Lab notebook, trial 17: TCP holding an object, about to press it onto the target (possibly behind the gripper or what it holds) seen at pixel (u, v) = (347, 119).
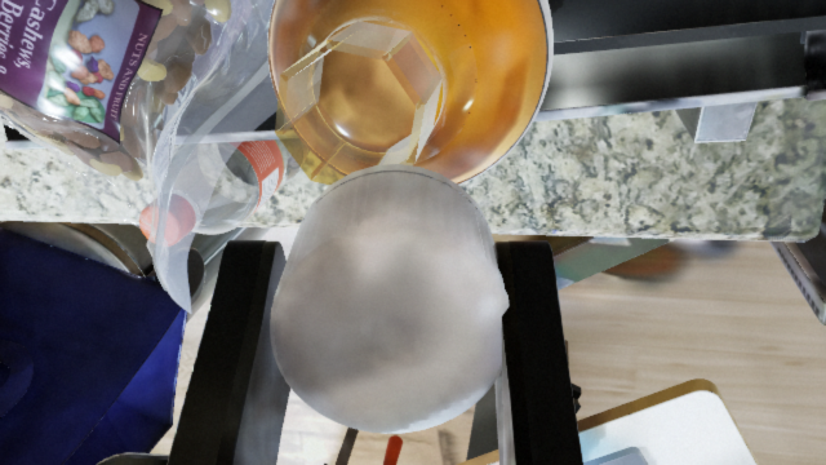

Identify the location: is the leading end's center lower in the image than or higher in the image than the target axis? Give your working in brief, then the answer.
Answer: Leading end at [393, 259], target at [347, 119]
Gap along the axis ≈ 12.9 mm
Pushed straight on, it lands at [409, 225]
Its miss has a component of 102.5 px down in the image
Scale that way ≈ 5.73 px/mm
Offset = 102.5 / 5.73 = 17.9 mm
So: lower
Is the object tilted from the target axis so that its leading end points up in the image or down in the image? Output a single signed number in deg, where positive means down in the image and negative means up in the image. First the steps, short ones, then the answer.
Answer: Leading end at [393, 259]
20 mm back along its center line: [387, 323]
If it were straight, that would be at [361, 326]
The difference has a component of 5.0 px up in the image
At about 6.73 px/mm, that's 5.0 / 6.73 = 0.7 mm
Its tail end leans asin(0.7 / 20) = 2° that way, so its leading end points down in the image
So: 2
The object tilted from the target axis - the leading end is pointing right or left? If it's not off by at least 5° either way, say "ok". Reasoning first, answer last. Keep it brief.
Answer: Leading end at [393, 259]
20 mm back along its center line: [387, 323]
If it were straight, that would be at [361, 326]
The difference has a component of 25.3 px right
At about 7.65 px/mm, that's 25.3 / 7.65 = 3.3 mm
Its tail end leans asin(3.3 / 20) = 9° that way, so its leading end points left
So: left
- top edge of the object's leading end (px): [392, 161]
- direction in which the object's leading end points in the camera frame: [0.02, -0.37, 0.93]
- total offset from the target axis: 20.5 mm
